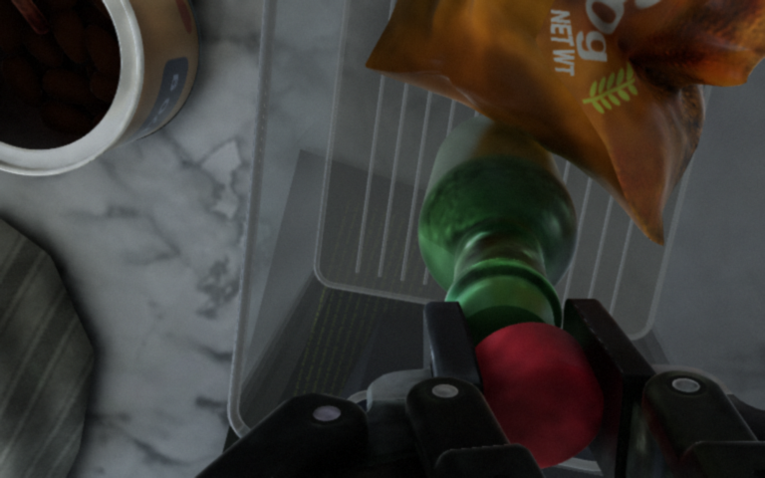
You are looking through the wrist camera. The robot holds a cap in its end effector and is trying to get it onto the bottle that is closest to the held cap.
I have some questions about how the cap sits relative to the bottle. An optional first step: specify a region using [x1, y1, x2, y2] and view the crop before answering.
[400, 188, 690, 478]
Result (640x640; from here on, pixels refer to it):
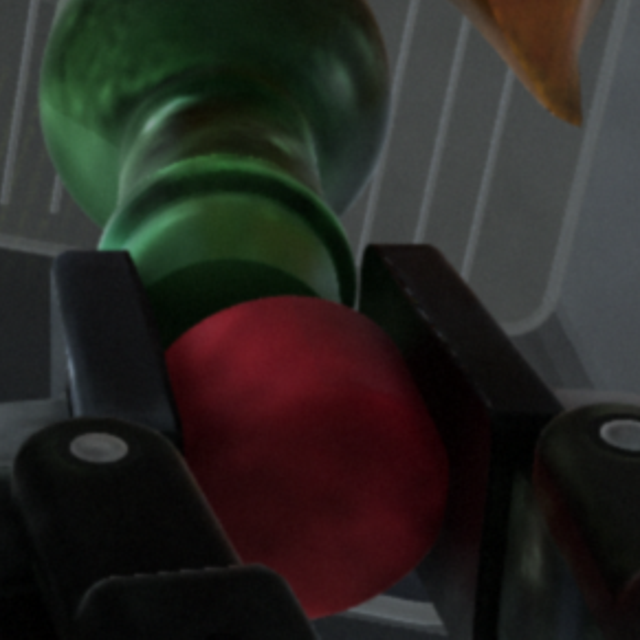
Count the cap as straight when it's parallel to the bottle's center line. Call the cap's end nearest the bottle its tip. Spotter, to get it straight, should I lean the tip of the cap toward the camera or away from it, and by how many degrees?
Away from the camera, 11°
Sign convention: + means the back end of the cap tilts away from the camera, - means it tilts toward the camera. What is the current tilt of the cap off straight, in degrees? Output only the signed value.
+11
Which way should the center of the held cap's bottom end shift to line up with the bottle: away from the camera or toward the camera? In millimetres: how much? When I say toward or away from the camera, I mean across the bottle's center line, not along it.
toward, 2.1 mm
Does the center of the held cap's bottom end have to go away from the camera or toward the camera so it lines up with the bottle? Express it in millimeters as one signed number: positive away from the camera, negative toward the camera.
-2.1
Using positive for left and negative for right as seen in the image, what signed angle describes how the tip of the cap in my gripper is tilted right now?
9°
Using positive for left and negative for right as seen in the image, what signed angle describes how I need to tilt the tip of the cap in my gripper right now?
-9°
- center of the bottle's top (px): [229, 369]
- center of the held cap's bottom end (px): [272, 411]
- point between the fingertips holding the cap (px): [237, 339]
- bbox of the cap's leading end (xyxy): [135, 294, 409, 520]
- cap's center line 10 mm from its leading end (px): [298, 483]
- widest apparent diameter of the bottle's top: 240 px
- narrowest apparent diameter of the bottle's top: 216 px
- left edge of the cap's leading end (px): [135, 432]
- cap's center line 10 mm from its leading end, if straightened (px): [278, 465]
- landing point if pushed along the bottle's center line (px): [270, 388]
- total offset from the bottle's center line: 4.0 mm
